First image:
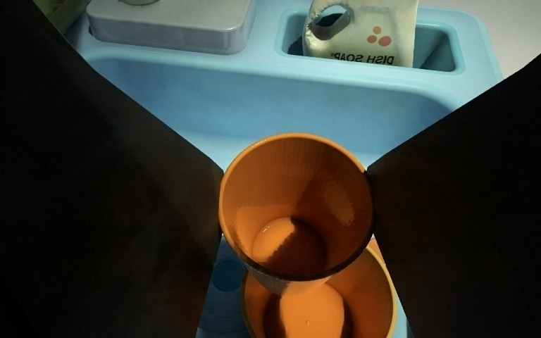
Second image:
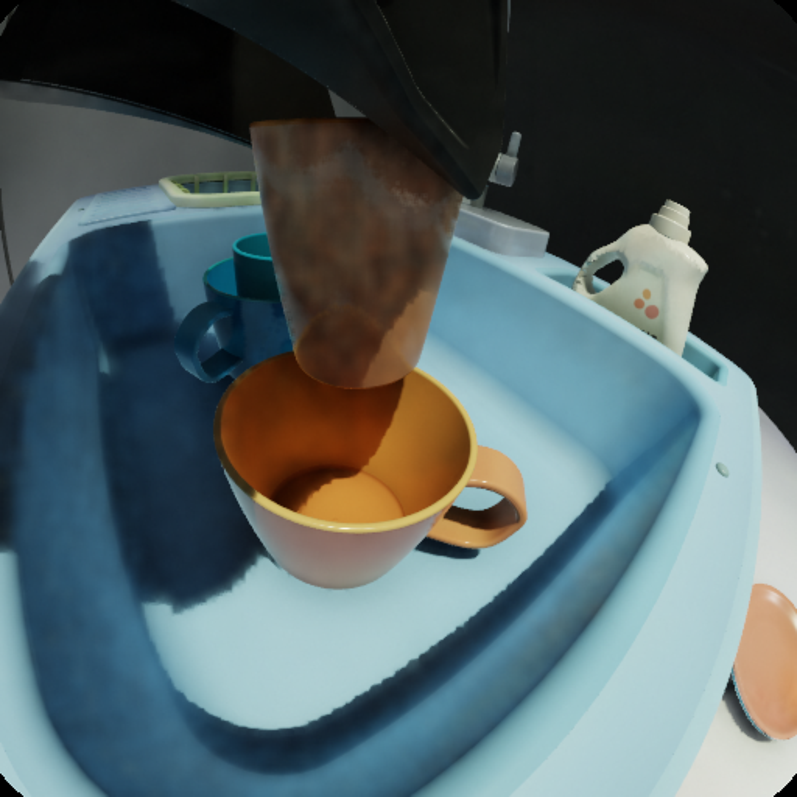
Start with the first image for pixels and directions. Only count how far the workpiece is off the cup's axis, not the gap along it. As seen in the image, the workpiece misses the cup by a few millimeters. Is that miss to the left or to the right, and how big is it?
To the left, 14 mm
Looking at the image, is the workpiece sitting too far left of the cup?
Yes
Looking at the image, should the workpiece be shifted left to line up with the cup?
No
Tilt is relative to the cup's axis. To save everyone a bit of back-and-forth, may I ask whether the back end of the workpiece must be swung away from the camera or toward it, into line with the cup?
Away
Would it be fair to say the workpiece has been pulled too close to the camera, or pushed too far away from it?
pushed
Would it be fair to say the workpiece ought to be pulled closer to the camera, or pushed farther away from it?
pulled
